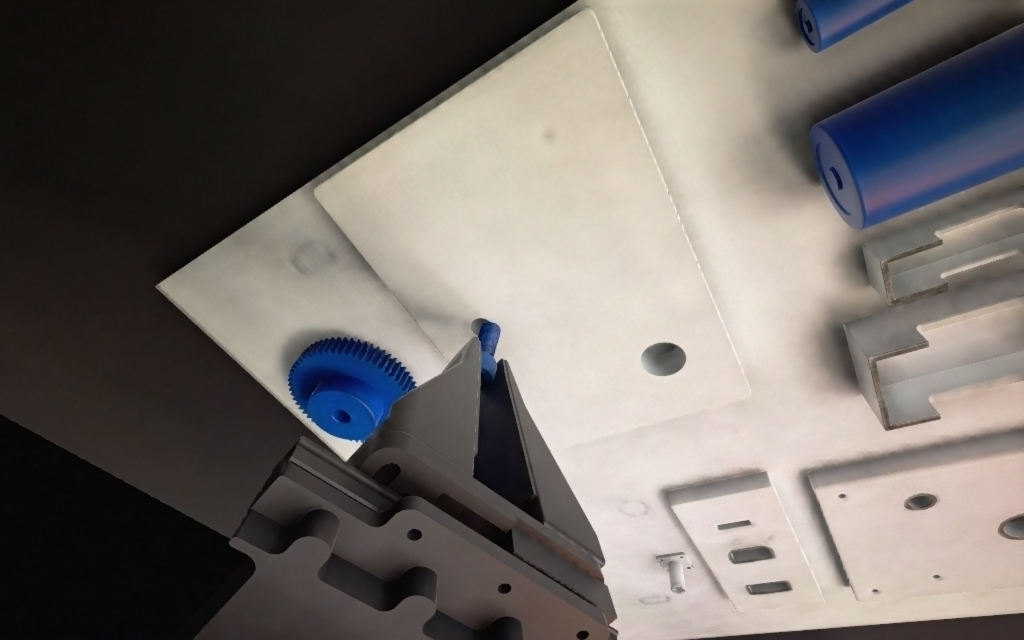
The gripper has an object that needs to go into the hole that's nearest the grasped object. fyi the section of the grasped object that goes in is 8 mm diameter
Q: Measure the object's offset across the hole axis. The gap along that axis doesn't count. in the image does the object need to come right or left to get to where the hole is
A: left
